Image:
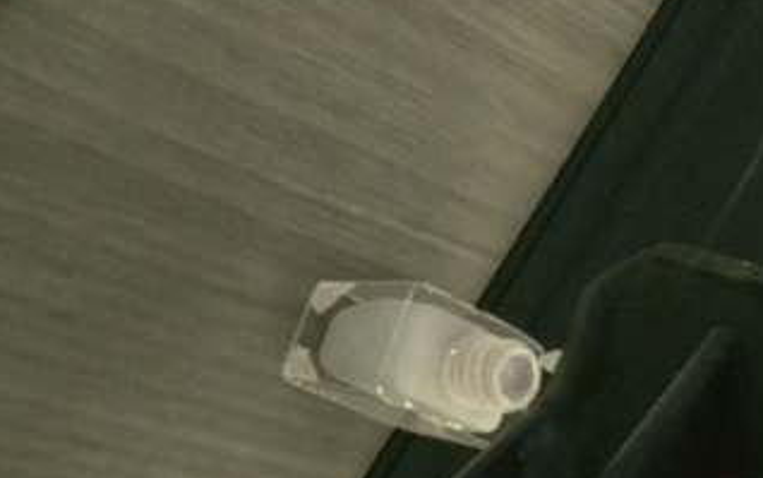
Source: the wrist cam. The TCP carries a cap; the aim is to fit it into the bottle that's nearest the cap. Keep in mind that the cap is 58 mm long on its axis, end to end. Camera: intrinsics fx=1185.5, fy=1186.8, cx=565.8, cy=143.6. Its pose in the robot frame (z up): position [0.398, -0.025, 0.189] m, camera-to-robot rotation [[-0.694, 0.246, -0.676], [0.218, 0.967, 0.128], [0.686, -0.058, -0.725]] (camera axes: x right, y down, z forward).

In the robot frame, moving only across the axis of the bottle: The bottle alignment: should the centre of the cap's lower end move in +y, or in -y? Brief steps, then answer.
Move down in the image ≈ 3.1 mm, along [0.45, 0.89, 0.00]
Move away from the camera ≈ -4.0 mm, along [-0.89, 0.45, 0.00]
y: 3.1 × 0.89 + -4.0 × 0.45 = 1.0 mm
Answer: +y
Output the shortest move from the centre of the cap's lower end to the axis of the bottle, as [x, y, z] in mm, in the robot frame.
[5.0, 1.0, 0.0]
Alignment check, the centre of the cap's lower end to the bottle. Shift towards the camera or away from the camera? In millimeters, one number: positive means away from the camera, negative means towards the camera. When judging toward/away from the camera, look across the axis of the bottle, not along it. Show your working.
Leading end at (545, 360), bottle at (518, 377)
Gap along the axis ≈ 1.5 mm
Pushed straight in, it lands at (538, 359)
Its miss has a component of 18.6 px away from the camera
Scale that way ≈ 4.63 px/mm
Offset = 18.6 / 4.63 = 4.0 mm
Answer: -4.0
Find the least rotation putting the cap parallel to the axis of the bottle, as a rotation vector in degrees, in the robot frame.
[-4, -9, 0]
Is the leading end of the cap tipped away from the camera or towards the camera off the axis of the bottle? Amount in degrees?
Hard to tell from this view: somewhere between 16° towards and 17° away. I'd look again from closer, or from another side.
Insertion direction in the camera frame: [-0.69, 0.06, 0.73]
